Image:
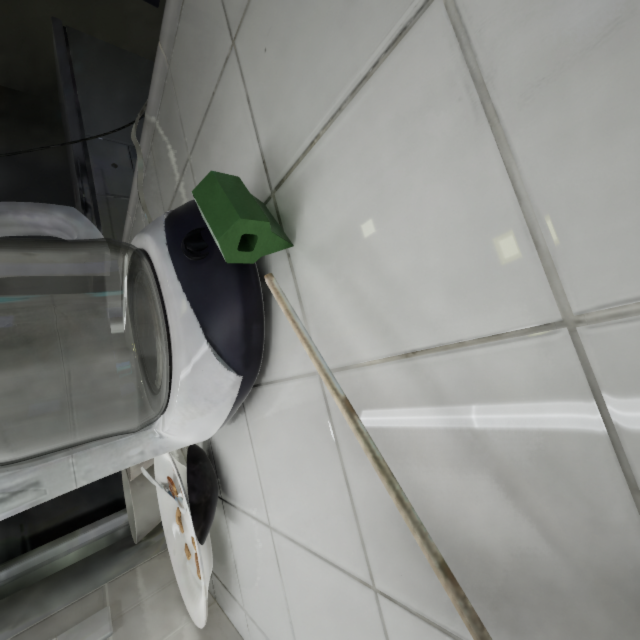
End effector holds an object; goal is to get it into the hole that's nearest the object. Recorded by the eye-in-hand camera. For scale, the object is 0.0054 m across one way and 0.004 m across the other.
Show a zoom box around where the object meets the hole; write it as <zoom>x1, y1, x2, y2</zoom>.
<zoom>200, 220, 310, 330</zoom>
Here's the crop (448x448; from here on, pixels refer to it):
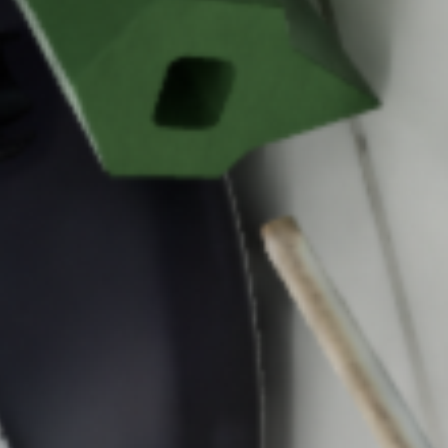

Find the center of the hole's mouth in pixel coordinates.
(194, 94)

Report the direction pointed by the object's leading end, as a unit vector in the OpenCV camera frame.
[-0.48, -0.75, 0.46]

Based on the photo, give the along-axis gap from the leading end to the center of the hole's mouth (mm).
25.5 mm

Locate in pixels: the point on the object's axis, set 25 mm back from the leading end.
(375, 396)

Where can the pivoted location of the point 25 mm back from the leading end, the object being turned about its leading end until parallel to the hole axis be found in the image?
(377, 396)

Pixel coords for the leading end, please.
(280, 235)

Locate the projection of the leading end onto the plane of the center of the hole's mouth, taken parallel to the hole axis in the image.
(196, 95)

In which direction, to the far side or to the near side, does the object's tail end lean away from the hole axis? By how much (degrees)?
near side, 1 degree

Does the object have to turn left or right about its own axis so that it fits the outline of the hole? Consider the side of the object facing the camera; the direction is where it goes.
right

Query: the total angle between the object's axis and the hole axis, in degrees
1 degree

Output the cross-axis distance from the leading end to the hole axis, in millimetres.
0.3 mm
